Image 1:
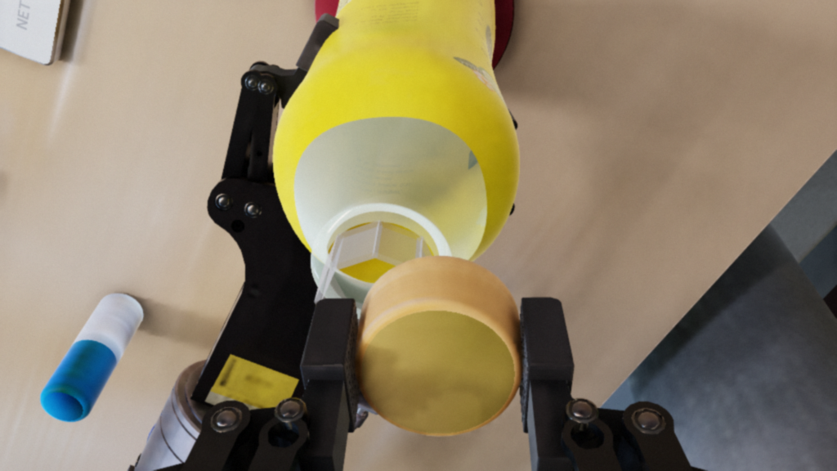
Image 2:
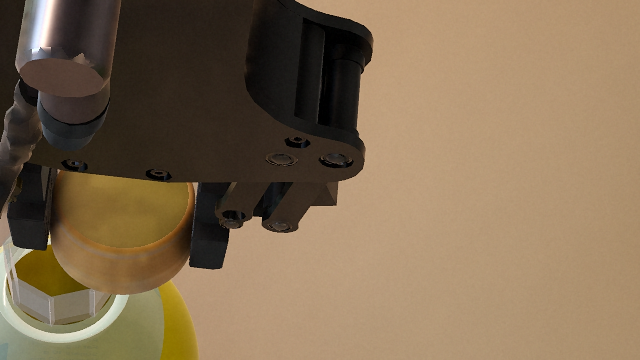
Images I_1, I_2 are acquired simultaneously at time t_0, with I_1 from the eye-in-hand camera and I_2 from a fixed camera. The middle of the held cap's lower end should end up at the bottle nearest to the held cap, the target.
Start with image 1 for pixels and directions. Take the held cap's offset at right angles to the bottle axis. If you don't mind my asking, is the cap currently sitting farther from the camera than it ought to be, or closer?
closer
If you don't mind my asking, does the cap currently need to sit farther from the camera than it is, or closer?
farther
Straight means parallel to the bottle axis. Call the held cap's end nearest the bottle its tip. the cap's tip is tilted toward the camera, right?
no
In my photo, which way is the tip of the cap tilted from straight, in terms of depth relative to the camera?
Away from the camera
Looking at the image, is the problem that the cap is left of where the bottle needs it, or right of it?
It's right of it.
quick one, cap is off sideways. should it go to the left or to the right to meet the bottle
to the left
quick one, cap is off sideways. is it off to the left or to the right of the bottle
to the right
